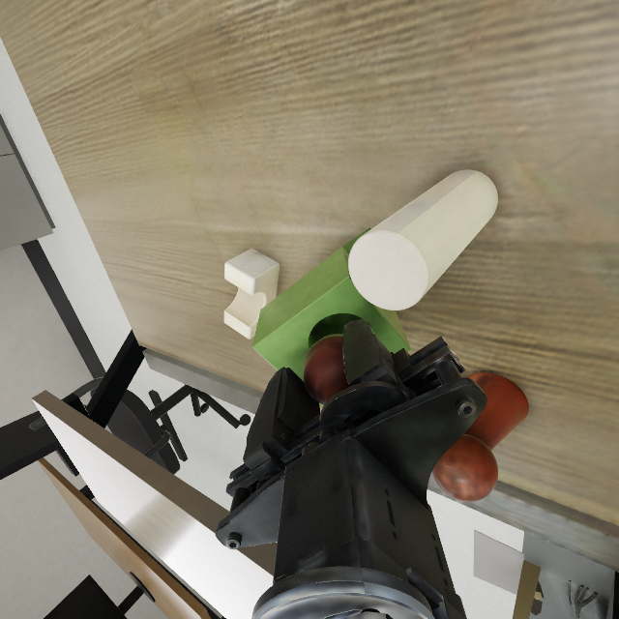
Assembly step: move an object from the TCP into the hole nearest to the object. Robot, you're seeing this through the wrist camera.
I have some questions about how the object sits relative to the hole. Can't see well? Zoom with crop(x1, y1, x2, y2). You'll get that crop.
crop(270, 270, 410, 410)
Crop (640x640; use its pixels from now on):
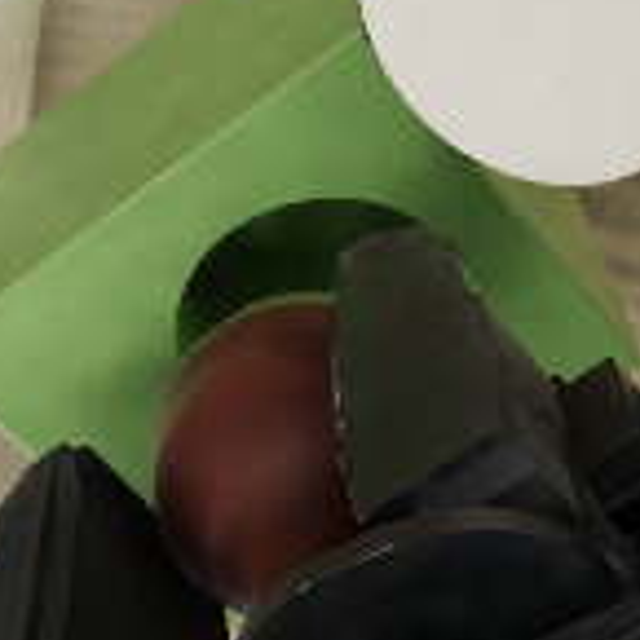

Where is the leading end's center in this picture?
[308, 394]

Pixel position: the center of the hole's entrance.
[327, 332]

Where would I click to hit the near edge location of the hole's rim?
[311, 199]

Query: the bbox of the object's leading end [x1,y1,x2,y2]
[189, 288, 429, 496]

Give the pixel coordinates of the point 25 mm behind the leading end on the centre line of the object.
[309, 528]

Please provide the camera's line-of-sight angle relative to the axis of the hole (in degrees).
33°

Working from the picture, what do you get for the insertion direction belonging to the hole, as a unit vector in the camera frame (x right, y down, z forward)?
[0.00, -0.47, 0.88]

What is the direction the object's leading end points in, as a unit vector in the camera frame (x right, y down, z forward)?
[0.06, -0.40, 0.91]

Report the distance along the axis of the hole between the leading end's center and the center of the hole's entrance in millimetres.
1.9 mm

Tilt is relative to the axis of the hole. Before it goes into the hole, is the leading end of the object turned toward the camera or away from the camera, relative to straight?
away

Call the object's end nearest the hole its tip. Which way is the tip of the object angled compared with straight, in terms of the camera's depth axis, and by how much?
Away from the camera, 5°

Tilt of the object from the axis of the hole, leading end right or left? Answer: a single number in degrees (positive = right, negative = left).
3

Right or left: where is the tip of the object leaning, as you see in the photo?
right

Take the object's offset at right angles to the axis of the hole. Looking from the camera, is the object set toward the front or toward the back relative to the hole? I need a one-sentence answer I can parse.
It is set toward the back.
